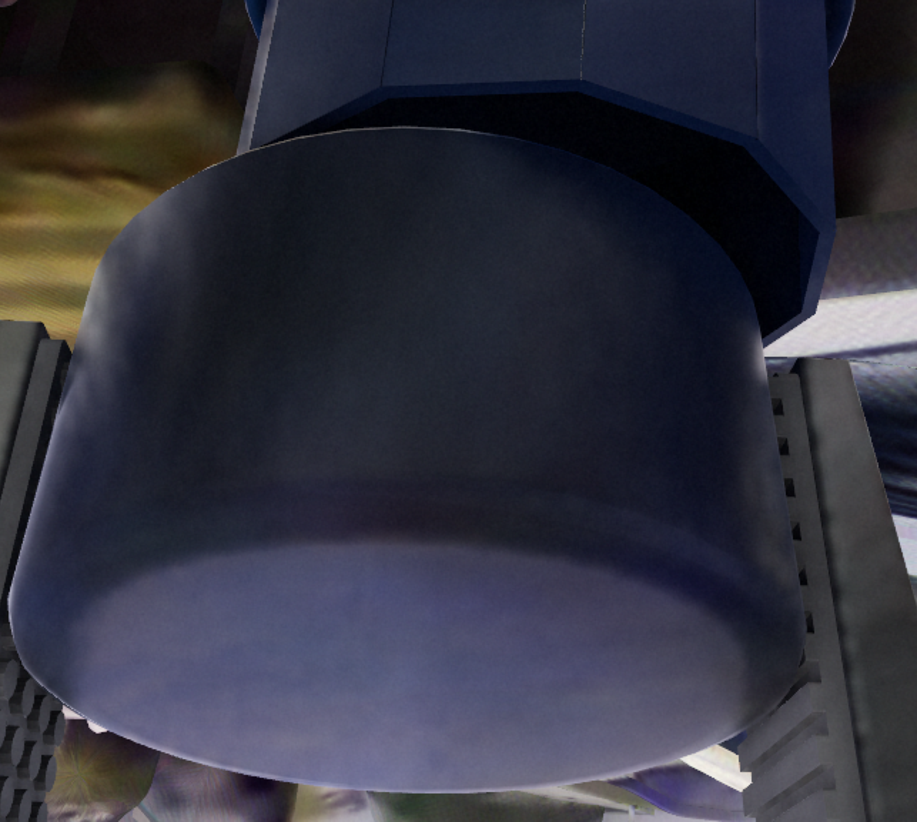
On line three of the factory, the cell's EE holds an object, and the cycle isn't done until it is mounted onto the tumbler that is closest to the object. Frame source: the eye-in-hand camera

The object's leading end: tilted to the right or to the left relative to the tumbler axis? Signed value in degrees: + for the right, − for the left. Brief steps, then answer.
Leading end at (425, 370)
30 mm back along its center line: (411, 651)
If it were straight, that would be at (392, 667)
The difference has a component of 19.7 px to the right
At about 11.24 px/mm, that's 19.7 / 11.24 = 1.8 mm
Its back end leans asin(1.8 / 30) = 3° that way, so its leading end points to the left
So: -3
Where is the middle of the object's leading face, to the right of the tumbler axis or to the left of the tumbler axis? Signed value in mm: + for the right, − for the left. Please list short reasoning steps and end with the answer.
Leading end at (425, 370), tumbler at (522, 276)
Gap along the axis ≈ 8.2 mm
Pushed straight on, it lands at (433, 299)
Its miss has a component of 86.8 px to the left
Scale that way ≈ 9.82 px/mm
Offset = 86.8 / 9.82 = 8.8 mm
So: -8.8
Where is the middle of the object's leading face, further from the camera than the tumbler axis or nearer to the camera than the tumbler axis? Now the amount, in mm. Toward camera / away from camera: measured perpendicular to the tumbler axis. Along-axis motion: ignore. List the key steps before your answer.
Leading end at (425, 370), tumbler at (522, 276)
Gap along the axis ≈ 8.2 mm
Pushed straight on, it lands at (433, 299)
Its miss has a component of 31.7 px further from the camera
Scale that way ≈ 4.86 px/mm
Offset = 31.7 / 4.86 = 6.5 mm
So: 6.5 mm further
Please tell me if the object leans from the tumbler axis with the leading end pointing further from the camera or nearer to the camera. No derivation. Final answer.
further
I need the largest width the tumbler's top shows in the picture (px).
607
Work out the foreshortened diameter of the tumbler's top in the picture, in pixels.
321
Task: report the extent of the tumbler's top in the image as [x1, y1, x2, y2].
[223, 77, 830, 398]
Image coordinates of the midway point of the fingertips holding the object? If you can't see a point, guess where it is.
(424, 372)
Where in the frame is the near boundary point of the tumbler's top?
(555, 77)
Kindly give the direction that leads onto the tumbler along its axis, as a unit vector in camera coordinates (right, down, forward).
[0.08, -0.91, 0.40]
